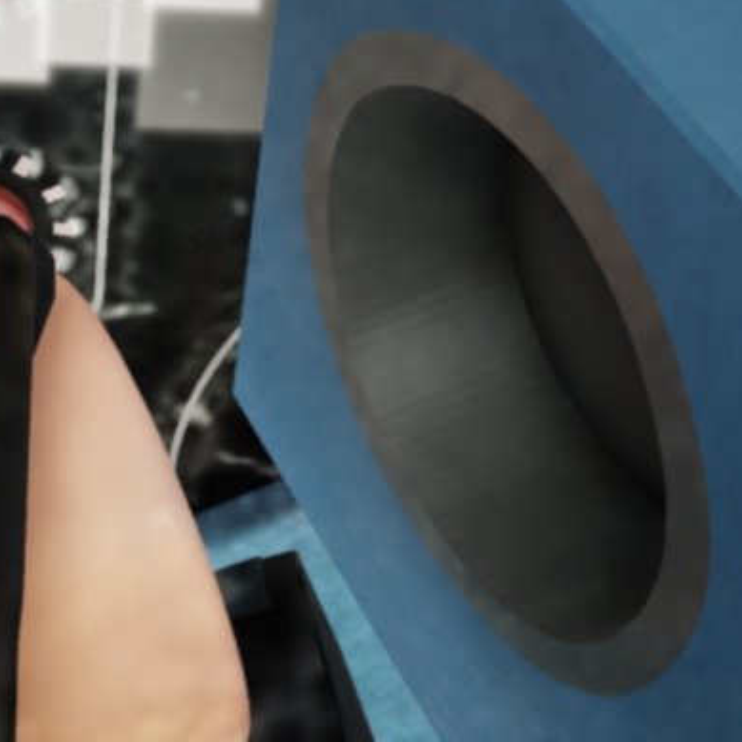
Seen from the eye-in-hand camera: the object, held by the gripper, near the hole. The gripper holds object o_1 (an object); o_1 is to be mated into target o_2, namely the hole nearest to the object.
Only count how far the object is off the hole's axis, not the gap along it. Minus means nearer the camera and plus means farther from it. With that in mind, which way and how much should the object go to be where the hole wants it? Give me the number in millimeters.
-13.4 mm
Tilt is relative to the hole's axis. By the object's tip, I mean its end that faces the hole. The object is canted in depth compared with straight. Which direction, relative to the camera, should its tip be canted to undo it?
Away from the camera
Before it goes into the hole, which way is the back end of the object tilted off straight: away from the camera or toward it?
The back end is tilted 4° away from the camera.
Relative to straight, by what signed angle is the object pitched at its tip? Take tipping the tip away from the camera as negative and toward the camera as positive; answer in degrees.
+4°
